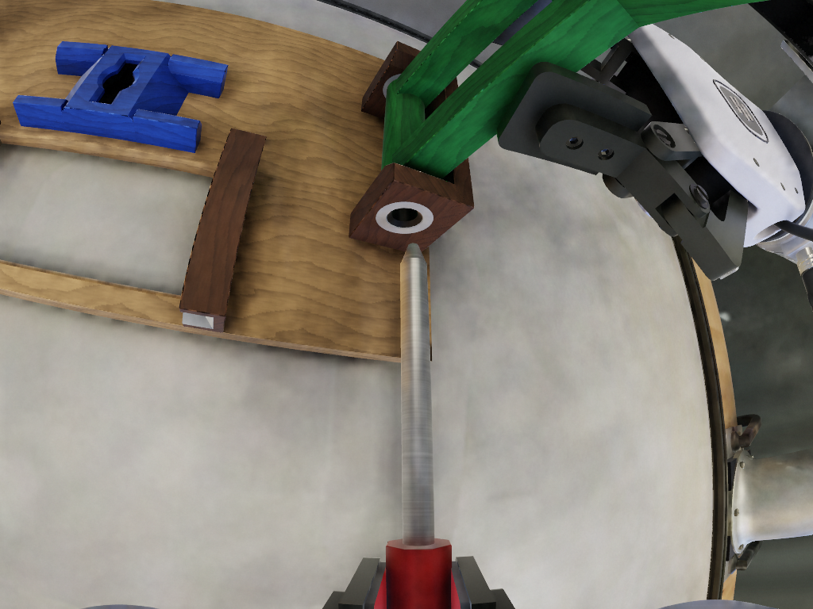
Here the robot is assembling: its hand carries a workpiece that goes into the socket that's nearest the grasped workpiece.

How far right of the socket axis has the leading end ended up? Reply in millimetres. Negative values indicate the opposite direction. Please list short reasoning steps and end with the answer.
Leading end at (413,245), socket at (404,218)
Gap along the axis ≈ 11.5 mm
Pushed straight in, it lands at (412,218)
Its miss has a component of 8.2 px right
Scale that way ≈ 2.75 px/mm
Offset = 8.2 / 2.75 = 3.0 mm
Final answer: 3.0

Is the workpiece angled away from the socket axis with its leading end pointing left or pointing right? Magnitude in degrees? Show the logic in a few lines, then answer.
Leading end at (413,245)
50 mm back along its center line: (416,387)
If it were straight, that would be at (414,389)
The difference has a component of 1.5 px right
At about 3.3 px/mm, that's 1.5 / 3.3 = 0.5 mm
Its back end leans asin(0.5 / 50) = 1° that way, so its leading end points left
Final answer: left, 1°

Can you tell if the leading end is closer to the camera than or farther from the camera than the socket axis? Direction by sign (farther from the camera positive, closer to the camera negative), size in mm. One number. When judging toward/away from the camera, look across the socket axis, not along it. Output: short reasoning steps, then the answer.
Leading end at (413,245), socket at (404,218)
Gap along the axis ≈ 11.5 mm
Pushed straight in, it lands at (412,218)
Its miss has a component of 0.0 px farther from the camera
Scale that way ≈ 1.49 px/mm
Offset = 0.0 / 1.49 = 0.0 mm
Final answer: 0.0

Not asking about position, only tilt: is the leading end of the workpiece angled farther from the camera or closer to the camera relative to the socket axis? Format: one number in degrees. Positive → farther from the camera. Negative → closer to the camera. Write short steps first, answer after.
If it were straight, the workpiece would be seen about 61° from end-on
It's seen about 57° from end-on
Its back end leans 61 - 57 = 4° closer to the camera, so its leading end points farther from the camera
Final answer: 4

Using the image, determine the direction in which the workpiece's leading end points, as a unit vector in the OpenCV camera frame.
[-0.01, -0.91, 0.41]

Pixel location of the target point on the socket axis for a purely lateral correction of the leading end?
(404,245)

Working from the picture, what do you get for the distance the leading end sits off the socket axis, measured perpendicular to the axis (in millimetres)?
3.0 mm
